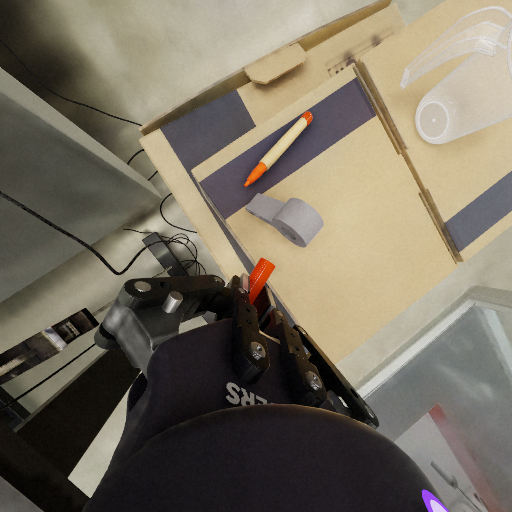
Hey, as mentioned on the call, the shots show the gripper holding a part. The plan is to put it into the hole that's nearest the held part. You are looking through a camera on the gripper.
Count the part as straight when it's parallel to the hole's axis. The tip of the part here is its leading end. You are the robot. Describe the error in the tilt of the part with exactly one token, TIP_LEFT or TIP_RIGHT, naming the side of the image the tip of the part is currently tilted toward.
TIP_LEFT
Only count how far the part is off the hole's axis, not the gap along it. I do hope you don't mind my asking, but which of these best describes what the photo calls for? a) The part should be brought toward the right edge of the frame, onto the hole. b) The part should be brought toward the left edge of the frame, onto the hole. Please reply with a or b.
b
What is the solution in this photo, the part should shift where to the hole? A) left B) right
A
